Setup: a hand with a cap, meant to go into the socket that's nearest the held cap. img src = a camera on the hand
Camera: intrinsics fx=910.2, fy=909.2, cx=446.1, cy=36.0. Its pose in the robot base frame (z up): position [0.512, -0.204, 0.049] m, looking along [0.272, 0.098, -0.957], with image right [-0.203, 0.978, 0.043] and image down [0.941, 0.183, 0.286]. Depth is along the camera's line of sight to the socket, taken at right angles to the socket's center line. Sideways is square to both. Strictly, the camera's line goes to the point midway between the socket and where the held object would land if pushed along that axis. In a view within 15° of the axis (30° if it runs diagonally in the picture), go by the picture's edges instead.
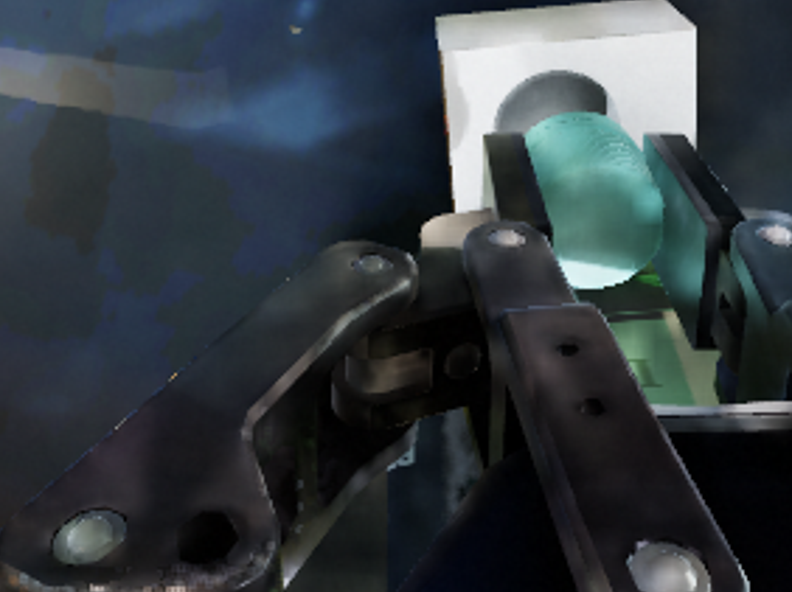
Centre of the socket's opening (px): (556,130)
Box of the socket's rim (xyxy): [492, 70, 619, 188]
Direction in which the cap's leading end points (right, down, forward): [-0.04, -0.37, 0.93]
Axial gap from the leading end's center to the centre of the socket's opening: 16.2 mm
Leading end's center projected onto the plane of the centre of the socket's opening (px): (560,136)
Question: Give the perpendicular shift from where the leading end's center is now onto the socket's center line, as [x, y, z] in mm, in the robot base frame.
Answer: [-1.0, -1.2, 0.0]
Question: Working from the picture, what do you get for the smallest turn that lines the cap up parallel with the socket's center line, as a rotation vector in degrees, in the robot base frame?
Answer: [1, -5, 0]
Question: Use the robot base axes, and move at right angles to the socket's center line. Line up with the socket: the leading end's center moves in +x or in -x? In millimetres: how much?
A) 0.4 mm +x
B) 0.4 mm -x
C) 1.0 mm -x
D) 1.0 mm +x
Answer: C
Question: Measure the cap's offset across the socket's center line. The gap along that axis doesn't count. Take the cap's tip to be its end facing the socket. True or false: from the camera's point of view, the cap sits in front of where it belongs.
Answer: False
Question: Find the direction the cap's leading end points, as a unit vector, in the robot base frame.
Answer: [-0.09, -0.01, -1.00]
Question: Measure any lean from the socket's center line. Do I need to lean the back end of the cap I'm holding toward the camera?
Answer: Yes.
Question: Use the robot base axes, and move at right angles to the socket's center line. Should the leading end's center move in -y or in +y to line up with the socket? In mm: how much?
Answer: -y, 1.2 mm
